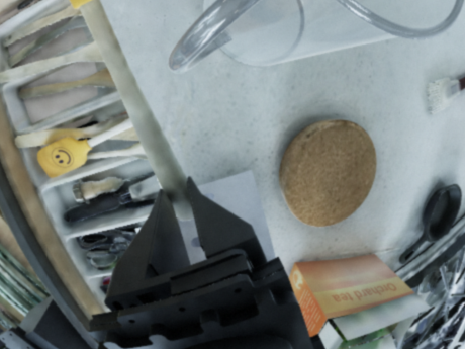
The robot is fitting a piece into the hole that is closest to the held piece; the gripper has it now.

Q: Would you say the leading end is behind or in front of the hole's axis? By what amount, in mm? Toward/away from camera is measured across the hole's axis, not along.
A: behind, 3.1 mm
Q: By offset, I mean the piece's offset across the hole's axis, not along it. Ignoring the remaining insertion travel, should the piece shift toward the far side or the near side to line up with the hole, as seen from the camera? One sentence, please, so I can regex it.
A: It should shift toward the near side.
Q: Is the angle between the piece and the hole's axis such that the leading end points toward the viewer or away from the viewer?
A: toward
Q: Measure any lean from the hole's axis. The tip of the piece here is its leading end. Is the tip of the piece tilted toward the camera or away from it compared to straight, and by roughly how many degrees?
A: Toward the camera, 6°
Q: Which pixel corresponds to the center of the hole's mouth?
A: (205, 240)
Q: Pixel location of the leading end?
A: (191, 217)
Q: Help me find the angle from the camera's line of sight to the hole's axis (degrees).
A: 36°
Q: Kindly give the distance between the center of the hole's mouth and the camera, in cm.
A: 21.1 cm
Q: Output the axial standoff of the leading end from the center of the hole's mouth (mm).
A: 27.3 mm
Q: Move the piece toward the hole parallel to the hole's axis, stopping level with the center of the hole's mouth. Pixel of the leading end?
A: (203, 237)
